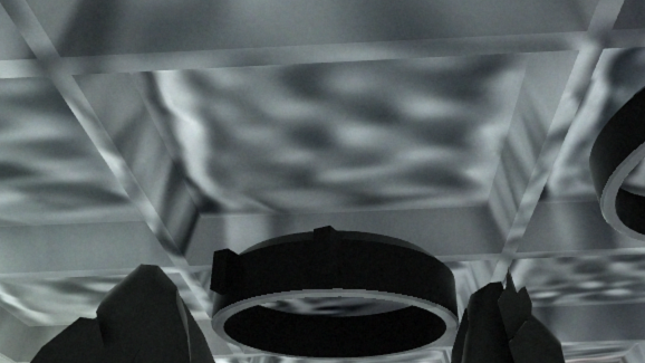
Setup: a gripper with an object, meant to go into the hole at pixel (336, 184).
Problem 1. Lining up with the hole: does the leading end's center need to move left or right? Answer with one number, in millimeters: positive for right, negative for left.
0.3
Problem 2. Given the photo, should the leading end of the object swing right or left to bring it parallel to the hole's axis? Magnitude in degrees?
Left, 1°
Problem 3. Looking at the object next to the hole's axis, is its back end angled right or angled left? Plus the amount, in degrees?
Left, 1°
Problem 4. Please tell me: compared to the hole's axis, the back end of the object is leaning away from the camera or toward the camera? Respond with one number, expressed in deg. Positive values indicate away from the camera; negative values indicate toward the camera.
5
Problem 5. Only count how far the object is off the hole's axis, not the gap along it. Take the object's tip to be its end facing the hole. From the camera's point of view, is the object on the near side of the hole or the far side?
The far side.
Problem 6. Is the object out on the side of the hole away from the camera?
Yes
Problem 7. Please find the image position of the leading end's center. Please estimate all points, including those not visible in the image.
(335, 274)
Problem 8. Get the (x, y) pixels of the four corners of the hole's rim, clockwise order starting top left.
(70, 74), (580, 49), (501, 252), (189, 265)
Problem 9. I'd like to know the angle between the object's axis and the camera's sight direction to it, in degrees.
69°
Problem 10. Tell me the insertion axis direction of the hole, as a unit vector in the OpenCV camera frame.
[-0.02, -0.85, 0.52]
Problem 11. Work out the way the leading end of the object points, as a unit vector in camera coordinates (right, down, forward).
[0.00, -0.90, 0.44]
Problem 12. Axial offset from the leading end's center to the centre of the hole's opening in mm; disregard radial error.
5.1 mm
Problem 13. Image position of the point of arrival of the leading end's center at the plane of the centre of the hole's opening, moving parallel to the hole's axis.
(335, 251)
